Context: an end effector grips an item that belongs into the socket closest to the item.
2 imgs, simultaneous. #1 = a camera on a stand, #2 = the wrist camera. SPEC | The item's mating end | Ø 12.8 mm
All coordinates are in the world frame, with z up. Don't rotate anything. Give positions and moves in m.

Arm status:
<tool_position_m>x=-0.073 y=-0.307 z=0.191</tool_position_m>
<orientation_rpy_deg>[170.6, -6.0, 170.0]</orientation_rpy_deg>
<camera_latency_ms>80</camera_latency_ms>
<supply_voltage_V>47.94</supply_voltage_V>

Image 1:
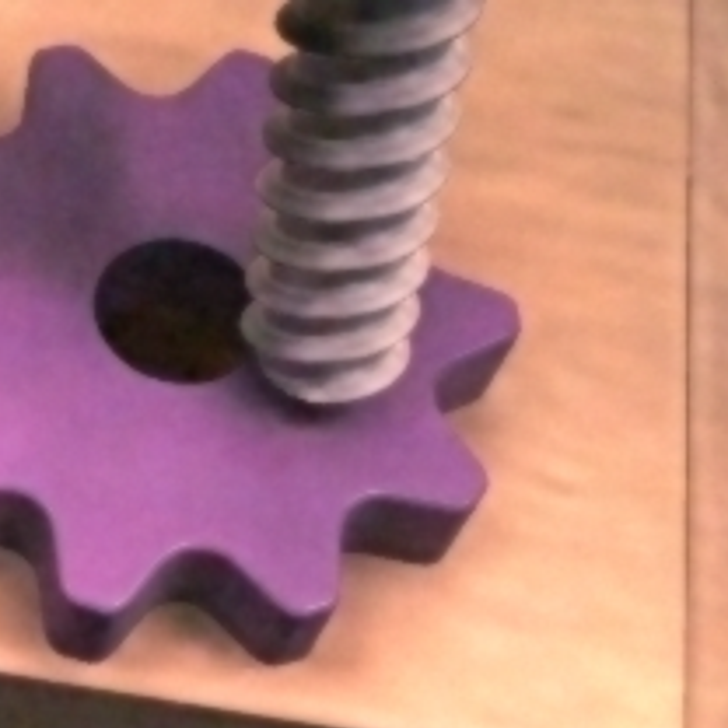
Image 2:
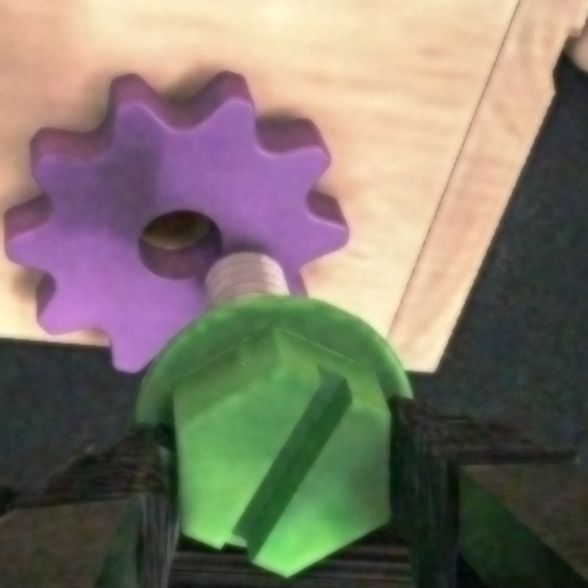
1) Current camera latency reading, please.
80 ms

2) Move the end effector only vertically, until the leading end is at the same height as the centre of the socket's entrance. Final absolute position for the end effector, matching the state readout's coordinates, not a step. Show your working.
Now at x=-0.073 y=-0.307 z=0.191
Move by x=0.000 y=0.000 z=-0.002
x: -0.073 + 0.000 = -0.073
y: -0.307 + 0.000 = -0.307
z: 0.191 - 0.002 = 0.189
Final answer: x=-0.073 y=-0.307 z=0.189
